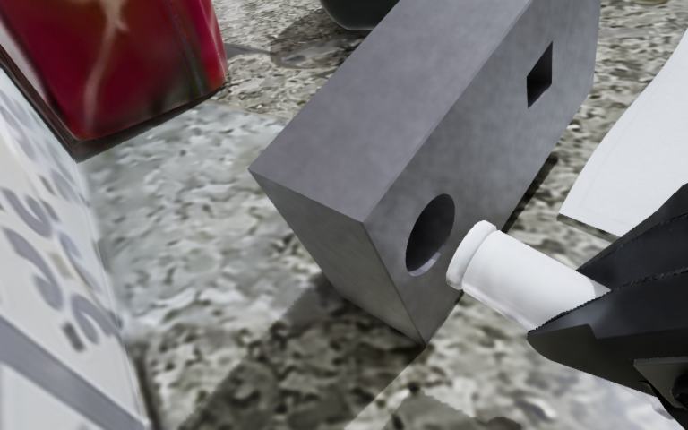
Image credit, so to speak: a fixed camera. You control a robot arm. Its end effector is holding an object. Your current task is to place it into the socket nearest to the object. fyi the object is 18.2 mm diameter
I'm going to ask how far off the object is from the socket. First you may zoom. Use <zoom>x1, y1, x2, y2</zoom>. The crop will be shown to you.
<zoom>370, 100, 600, 330</zoom>
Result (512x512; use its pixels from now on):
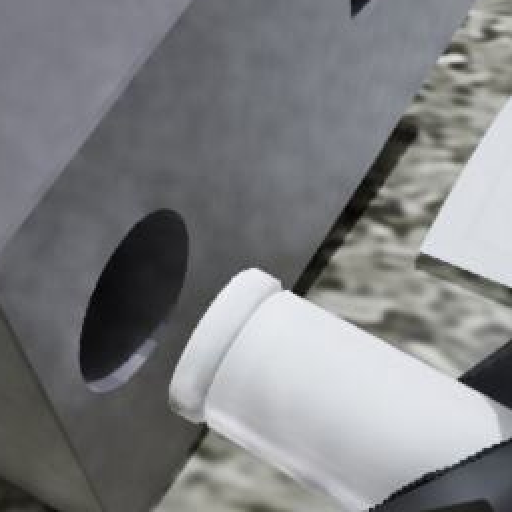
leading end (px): (210, 337)
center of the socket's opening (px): (136, 301)
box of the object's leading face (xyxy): [165, 265, 254, 407]
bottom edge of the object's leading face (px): (169, 407)
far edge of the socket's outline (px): (171, 317)
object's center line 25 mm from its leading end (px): (425, 460)
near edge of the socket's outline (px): (95, 283)
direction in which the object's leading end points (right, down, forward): [-0.77, -0.47, 0.44]
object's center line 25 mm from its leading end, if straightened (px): (434, 436)
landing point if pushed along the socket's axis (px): (136, 304)

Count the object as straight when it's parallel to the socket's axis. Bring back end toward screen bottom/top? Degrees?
Toward screen top, 6°

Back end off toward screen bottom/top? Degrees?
Toward screen bottom, 6°

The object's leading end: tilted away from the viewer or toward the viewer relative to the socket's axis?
toward

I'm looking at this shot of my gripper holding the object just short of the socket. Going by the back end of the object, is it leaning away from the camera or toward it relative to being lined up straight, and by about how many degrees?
Away from the camera, 8°
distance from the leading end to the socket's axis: 0.4 mm
